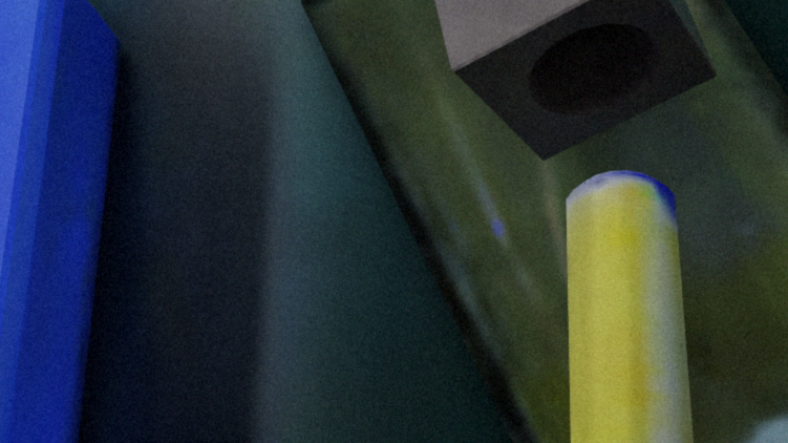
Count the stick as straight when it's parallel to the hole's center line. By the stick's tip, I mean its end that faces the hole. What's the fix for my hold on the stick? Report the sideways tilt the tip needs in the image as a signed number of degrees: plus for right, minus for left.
-14°
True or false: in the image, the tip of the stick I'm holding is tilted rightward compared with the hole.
True
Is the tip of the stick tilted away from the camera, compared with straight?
No
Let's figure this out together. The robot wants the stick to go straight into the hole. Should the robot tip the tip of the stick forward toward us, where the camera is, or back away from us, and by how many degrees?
Back away from us, 3 degrees.
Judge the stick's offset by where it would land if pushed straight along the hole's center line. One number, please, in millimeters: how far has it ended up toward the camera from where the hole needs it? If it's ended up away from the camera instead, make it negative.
-14.0 mm
